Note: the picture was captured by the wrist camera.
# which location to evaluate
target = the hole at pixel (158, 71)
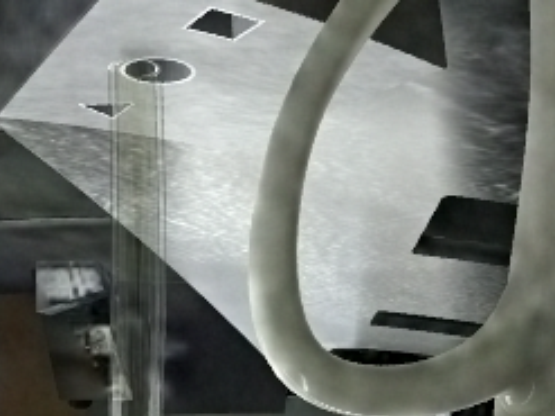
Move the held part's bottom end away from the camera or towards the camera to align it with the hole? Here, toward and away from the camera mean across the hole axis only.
Away

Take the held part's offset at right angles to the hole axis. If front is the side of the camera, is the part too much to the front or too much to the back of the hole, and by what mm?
Too much to the front, 9 mm.
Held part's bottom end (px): (134, 68)
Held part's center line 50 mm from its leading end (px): (137, 309)
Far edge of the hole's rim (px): (158, 82)
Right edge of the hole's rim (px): (191, 72)
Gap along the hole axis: 3 mm
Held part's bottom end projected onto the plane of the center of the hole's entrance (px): (134, 54)
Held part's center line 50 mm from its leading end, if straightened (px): (137, 310)
